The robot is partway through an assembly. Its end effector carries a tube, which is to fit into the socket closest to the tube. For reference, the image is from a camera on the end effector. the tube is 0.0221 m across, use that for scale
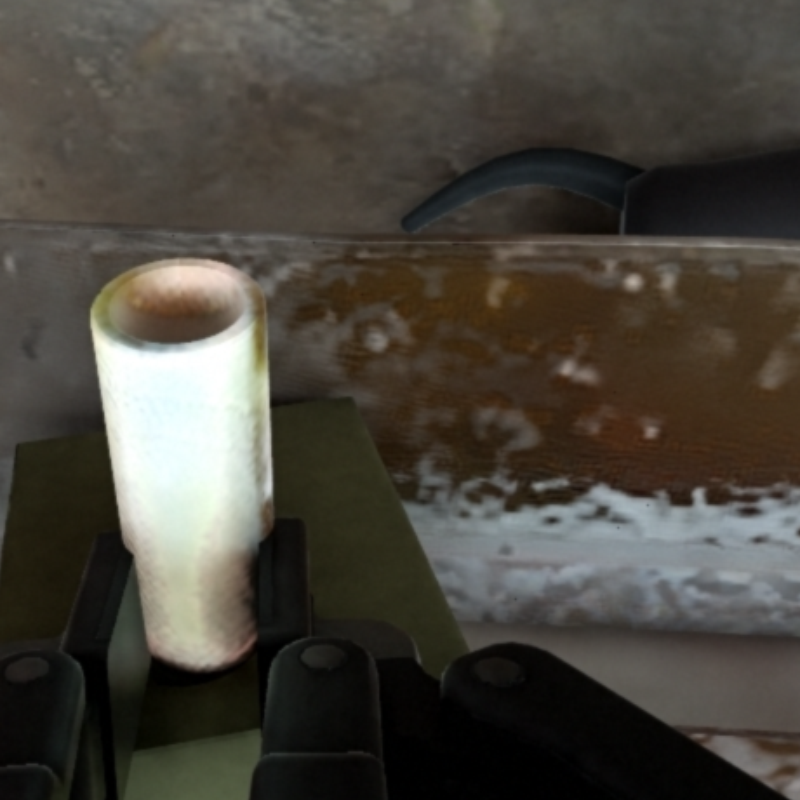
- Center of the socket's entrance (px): [190, 631]
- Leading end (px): [206, 614]
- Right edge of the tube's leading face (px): [276, 603]
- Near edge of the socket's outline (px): [196, 685]
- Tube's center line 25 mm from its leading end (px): [196, 499]
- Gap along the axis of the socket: 3 mm
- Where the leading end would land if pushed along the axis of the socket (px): [208, 629]
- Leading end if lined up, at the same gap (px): [188, 616]
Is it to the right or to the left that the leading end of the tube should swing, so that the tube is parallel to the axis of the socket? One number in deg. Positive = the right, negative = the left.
1
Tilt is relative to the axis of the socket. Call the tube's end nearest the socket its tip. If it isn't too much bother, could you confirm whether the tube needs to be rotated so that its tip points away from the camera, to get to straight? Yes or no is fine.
No
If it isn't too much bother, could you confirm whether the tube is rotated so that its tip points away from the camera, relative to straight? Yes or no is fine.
Yes
